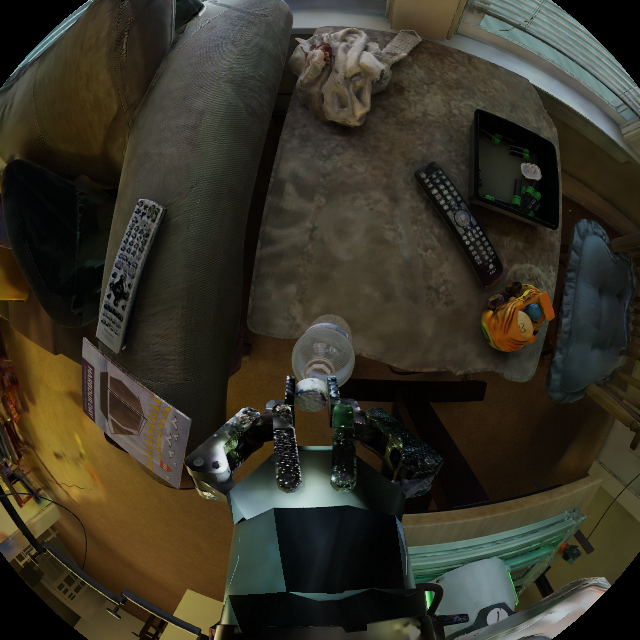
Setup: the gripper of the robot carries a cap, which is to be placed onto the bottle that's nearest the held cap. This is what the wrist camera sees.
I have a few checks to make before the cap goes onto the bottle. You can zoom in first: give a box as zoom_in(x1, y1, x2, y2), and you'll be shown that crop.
zoom_in(250, 330, 350, 430)
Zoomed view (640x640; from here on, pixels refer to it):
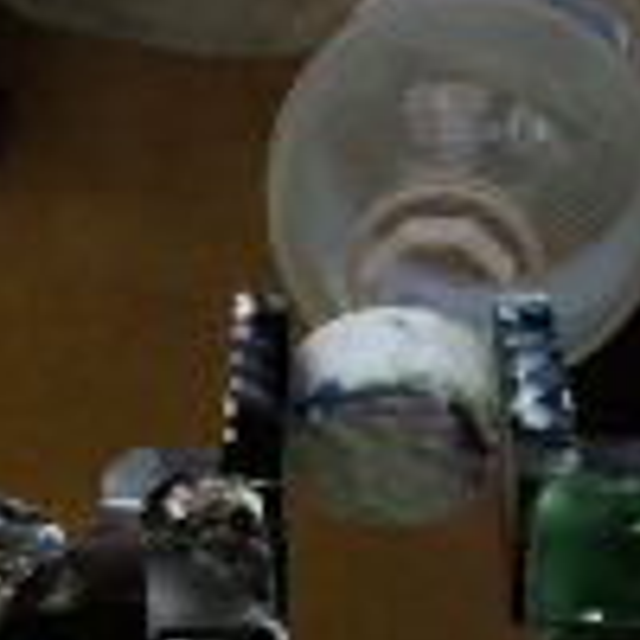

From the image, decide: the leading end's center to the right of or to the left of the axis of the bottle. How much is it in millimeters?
2.0 mm left

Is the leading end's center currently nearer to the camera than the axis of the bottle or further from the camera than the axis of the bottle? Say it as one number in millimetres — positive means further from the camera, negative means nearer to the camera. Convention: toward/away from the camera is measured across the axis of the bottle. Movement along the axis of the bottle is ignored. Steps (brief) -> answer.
Leading end at x=394, y=391, bottle at x=435, y=307
Gap along the axis ≈ 23.5 mm
Pushed straight on, it lands at x=415, y=321
Its miss has a component of 18.7 px further from the camera
Scale that way ≈ 7.02 px/mm
Offset = 18.7 / 7.02 = 2.7 mm
=> 2.7

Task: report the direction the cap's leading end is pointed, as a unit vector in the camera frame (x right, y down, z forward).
[-0.04, -0.47, 0.88]

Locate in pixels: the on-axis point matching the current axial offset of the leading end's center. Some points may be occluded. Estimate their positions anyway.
x=416, y=376

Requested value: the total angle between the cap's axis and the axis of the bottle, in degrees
21
